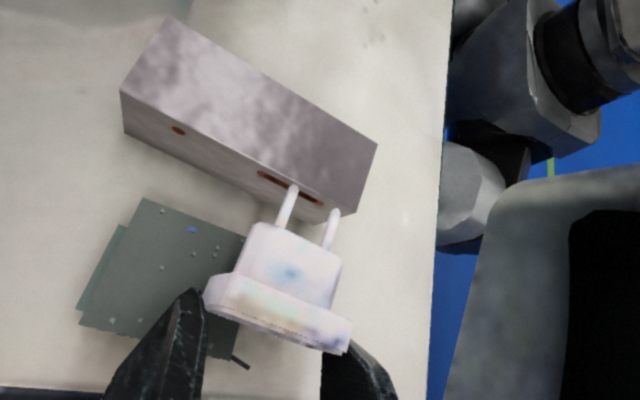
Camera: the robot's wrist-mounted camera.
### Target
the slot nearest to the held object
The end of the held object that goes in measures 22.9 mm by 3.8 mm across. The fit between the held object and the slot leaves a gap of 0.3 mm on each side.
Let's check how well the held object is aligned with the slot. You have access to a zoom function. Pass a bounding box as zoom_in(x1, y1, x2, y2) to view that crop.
zoom_in(220, 110, 470, 360)
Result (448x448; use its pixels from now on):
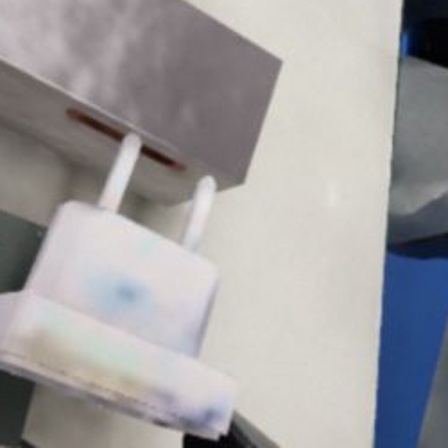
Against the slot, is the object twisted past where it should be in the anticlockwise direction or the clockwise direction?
clockwise
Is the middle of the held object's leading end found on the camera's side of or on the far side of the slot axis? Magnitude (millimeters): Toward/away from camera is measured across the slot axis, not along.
Camera's side, 6 mm
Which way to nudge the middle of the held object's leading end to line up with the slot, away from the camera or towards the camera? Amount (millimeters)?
Away, 6 mm
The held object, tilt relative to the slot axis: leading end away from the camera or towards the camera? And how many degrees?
Away, 3.5°
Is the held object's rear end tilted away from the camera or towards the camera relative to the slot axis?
Towards
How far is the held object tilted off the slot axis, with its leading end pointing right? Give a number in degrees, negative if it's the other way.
-0.8
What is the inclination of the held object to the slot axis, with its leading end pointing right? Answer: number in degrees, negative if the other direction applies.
-0.8
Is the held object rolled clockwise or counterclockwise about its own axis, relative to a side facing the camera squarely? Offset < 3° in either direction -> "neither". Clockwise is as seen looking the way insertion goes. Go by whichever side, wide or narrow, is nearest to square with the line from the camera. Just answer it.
Clockwise
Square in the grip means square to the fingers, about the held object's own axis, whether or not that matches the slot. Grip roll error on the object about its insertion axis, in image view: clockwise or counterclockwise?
clockwise
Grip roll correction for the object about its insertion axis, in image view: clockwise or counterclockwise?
counterclockwise
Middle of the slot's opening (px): (127, 141)
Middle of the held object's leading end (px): (173, 157)
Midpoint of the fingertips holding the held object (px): (78, 367)
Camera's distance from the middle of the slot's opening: 13.9 cm
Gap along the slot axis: 2 mm
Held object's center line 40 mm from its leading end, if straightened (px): (102, 349)
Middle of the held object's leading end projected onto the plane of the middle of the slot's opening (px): (176, 148)
